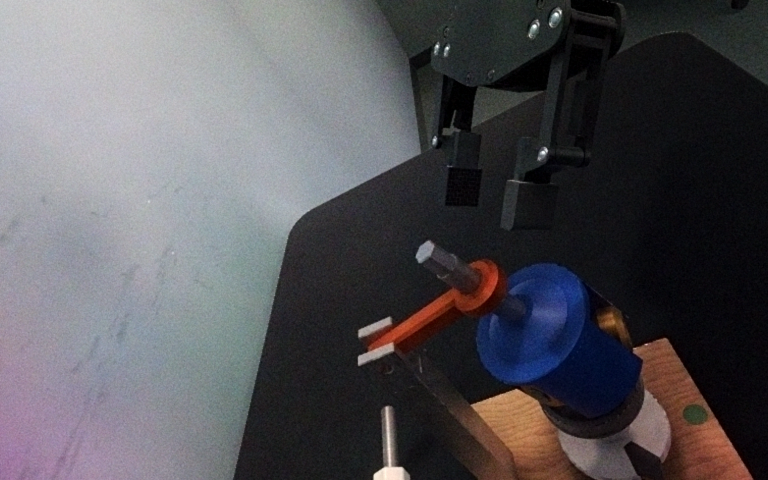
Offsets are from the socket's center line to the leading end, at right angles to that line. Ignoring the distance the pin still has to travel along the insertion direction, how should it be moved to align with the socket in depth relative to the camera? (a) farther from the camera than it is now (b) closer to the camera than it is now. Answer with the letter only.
a
